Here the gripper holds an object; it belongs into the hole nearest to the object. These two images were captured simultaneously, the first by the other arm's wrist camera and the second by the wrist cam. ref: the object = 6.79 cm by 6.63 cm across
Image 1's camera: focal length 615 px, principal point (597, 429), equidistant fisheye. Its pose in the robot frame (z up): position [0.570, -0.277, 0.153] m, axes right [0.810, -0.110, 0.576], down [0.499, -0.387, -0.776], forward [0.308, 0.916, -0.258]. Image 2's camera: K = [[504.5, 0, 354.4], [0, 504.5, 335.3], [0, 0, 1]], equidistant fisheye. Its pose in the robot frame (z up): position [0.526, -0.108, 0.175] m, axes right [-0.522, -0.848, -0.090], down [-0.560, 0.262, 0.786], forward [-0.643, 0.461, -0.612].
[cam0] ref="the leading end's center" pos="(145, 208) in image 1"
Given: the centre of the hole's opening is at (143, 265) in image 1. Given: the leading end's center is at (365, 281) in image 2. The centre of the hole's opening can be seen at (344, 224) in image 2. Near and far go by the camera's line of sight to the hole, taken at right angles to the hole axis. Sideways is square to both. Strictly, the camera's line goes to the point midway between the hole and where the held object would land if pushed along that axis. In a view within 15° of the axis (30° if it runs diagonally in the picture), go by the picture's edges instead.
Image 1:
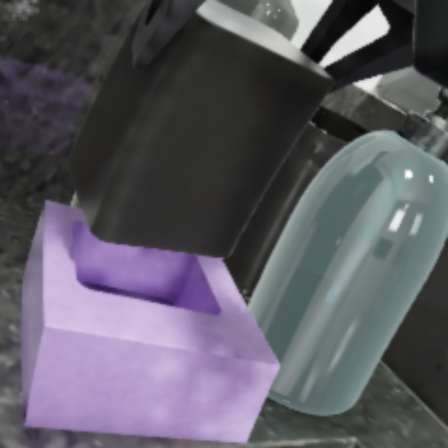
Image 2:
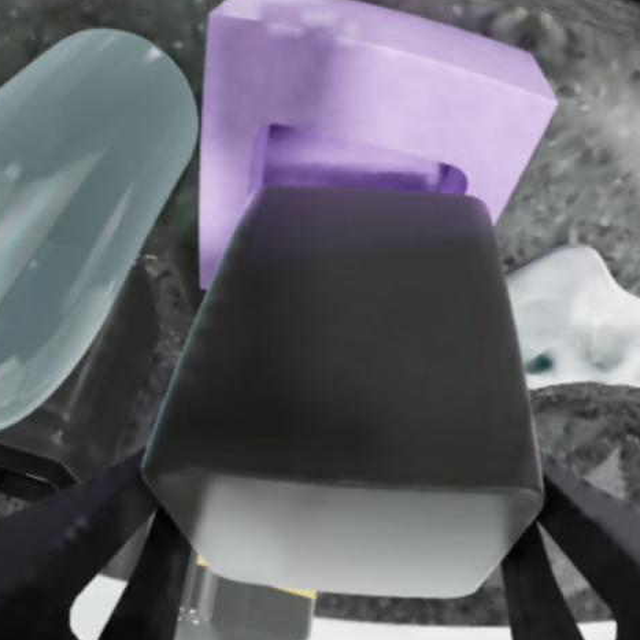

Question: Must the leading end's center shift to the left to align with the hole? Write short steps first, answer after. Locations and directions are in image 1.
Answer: Leading end at (145, 208), hole at (143, 265)
Gap along the axis ≈ 25.2 mm
Pushed straight in, it lands at (124, 261)
Its miss has a component of 18.1 px to the left
Scale that way ≈ 2.1 px/mm
Offset = 18.1 / 2.1 = 8.6 mm
Answer: no
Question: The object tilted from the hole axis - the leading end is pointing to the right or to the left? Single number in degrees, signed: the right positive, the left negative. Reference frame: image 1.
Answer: -2
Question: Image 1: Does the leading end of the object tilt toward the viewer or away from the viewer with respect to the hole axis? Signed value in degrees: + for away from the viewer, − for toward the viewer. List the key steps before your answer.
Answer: If it were straight, the object would be seen about 72° from end-on
It's seen about 67° from end-on
Its back end leans 72 - 67 = 5° toward the viewer, so its leading end points away from the viewer
Answer: 5
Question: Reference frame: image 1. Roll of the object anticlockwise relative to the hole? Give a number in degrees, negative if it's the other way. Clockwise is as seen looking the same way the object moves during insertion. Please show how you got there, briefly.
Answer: Across its leading end, its midline runs from (76, 197) to (207, 220)
Matched to the hole, that would run from (74, 188) to (211, 228)
So it's rolled about 13° anticlockwise
Answer: 13
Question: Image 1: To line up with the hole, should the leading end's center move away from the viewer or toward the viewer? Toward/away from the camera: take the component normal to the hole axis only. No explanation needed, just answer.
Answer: away
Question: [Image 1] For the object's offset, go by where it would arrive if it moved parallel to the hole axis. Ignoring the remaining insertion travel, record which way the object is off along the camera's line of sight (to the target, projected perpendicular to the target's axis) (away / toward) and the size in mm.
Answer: Toward, 3.5 mm
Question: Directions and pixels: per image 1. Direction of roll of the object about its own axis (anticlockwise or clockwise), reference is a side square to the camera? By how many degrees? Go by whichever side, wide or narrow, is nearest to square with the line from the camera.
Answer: 29 deg anticlockwise
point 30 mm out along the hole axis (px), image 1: (168, 203)
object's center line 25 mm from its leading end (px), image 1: (170, 156)
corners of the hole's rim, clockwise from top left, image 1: (72, 218), (193, 250), (225, 317), (77, 287)
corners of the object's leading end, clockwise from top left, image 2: (244, 184), (494, 196), (458, 358), (269, 347)
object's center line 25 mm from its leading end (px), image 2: (360, 340)
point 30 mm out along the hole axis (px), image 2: (334, 288)
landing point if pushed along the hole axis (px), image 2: (371, 228)
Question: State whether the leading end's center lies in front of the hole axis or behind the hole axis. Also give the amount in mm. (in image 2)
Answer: 0.3 mm behind
